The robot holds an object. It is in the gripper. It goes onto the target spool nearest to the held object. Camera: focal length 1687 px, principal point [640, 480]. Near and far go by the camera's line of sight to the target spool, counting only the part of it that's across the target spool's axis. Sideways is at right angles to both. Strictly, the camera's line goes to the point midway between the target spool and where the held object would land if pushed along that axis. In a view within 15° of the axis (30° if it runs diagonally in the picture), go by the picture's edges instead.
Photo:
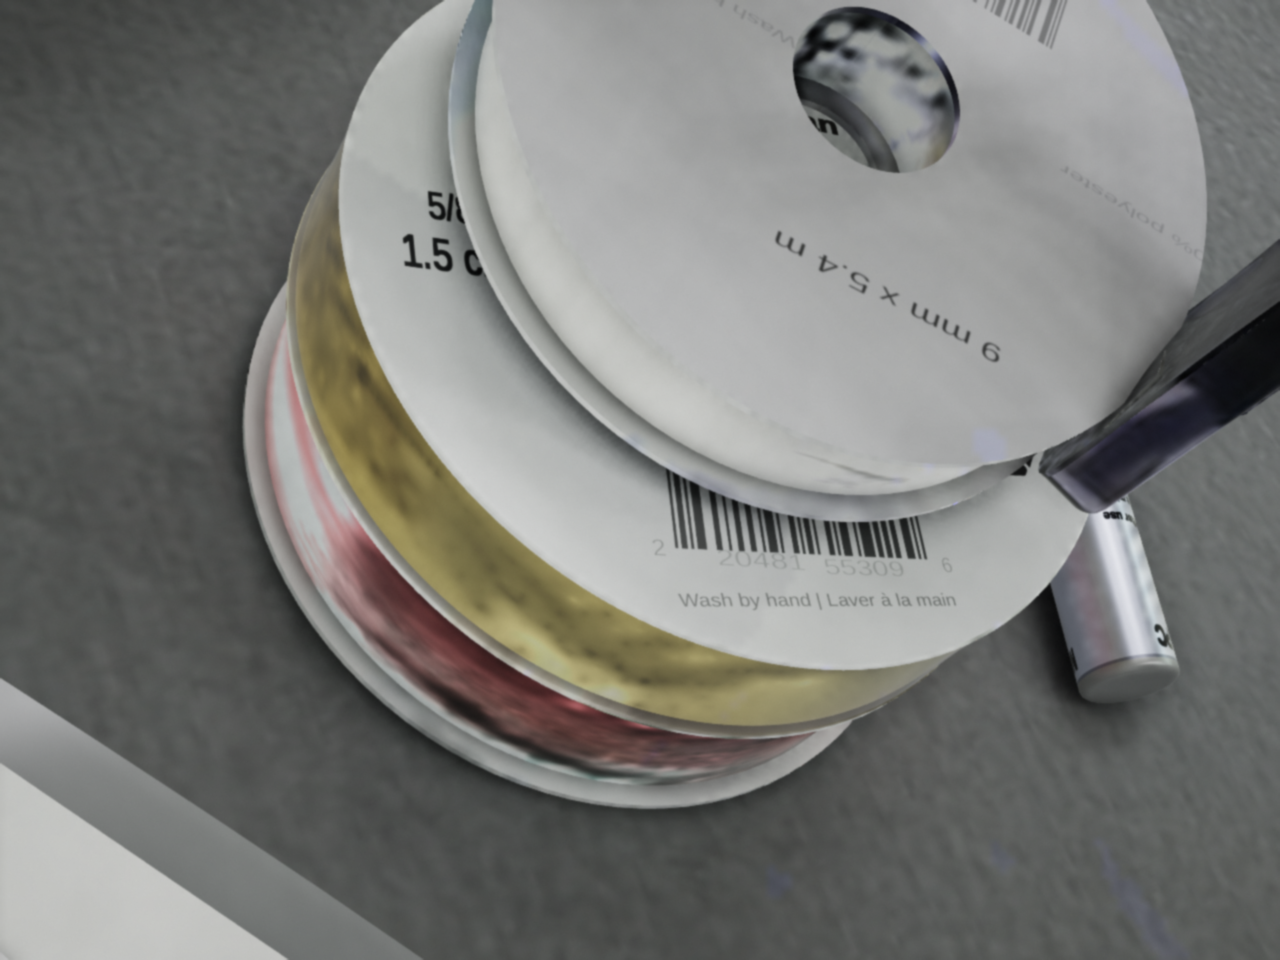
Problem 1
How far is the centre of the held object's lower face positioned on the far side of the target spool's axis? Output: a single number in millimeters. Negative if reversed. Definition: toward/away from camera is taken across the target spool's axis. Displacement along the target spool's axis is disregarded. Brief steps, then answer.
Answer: Lower end at [799, 177], target spool at [753, 276]
Gap along the axis ≈ 12.5 mm
Pushed straight on, it lands at [749, 242]
Its miss has a component of 24.1 px to the far side
Scale that way ≈ 5.76 px/mm
Offset = 24.1 / 5.76 = 4.2 mm
Answer: 4.2
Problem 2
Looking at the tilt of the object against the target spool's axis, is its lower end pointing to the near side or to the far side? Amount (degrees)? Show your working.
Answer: If it were straight, the object would be seen about 50° from end-on
It's seen about 40° from end-on
Its top leans 50 - 40 = 10° to the near side, so its lower end points to the far side
Answer: Far side, 10 degrees
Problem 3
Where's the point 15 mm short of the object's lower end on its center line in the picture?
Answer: [861, 108]
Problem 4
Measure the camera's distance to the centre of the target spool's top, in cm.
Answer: 20.1 cm
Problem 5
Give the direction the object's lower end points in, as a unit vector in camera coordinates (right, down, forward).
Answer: [-0.36, 0.33, 0.87]
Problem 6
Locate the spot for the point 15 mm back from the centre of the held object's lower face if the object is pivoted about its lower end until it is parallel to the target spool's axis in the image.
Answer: [866, 89]
